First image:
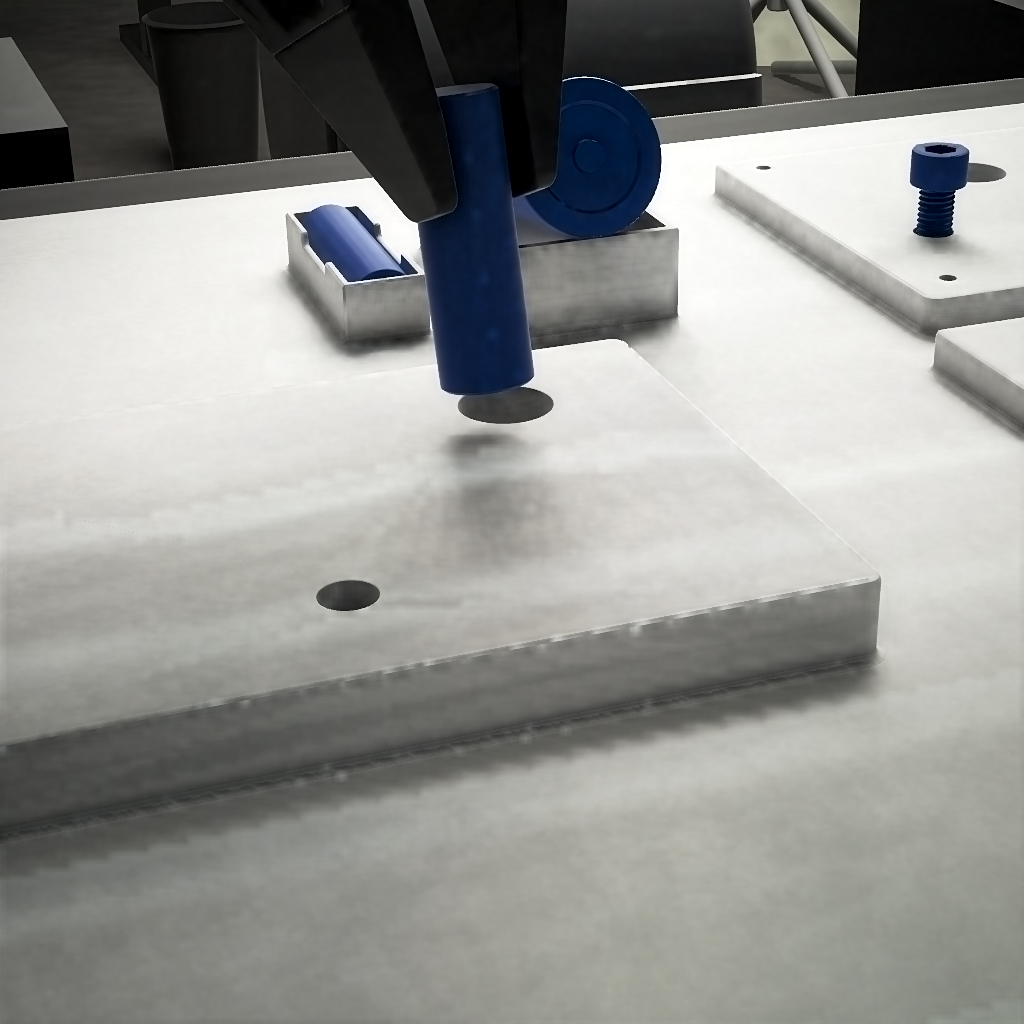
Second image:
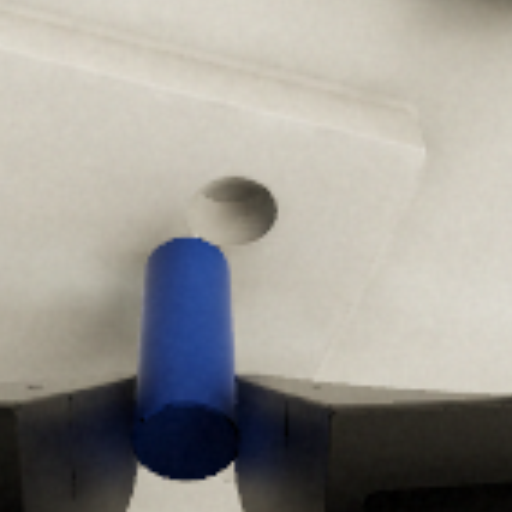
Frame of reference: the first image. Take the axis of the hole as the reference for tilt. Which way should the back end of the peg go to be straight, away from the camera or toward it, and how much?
Toward the camera, 8 degrees.

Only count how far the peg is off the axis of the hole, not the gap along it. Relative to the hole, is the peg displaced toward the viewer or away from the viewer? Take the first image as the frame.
Toward the viewer

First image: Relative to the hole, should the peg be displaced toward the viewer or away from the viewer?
Away from the viewer

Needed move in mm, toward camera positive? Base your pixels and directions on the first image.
-11.0 mm

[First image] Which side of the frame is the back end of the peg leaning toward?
Left

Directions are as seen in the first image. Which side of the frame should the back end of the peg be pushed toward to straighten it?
Right

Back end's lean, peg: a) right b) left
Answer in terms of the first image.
b

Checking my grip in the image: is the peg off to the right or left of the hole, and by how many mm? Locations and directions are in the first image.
Left, 3.0 mm
